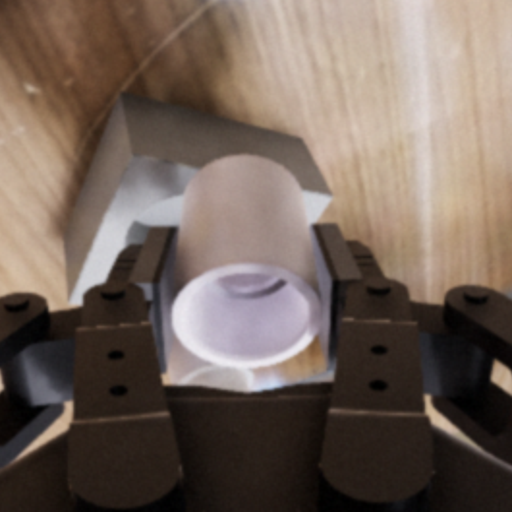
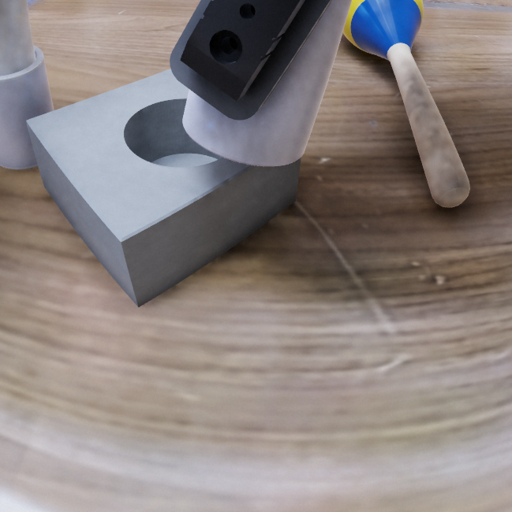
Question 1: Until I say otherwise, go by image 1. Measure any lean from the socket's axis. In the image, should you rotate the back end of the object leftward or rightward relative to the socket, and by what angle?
Rightward, 11.7°
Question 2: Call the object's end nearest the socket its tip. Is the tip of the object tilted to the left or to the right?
The tip is tilted to the right.
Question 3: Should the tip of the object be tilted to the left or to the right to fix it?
The tip should be tilted to the left.
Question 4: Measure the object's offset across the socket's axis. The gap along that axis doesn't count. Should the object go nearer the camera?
No
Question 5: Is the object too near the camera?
Yes
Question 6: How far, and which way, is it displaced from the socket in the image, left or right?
19.4 mm right
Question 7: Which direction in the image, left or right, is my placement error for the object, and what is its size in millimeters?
Right, 19.4 mm
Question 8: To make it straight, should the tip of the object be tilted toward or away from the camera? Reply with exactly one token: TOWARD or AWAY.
TOWARD
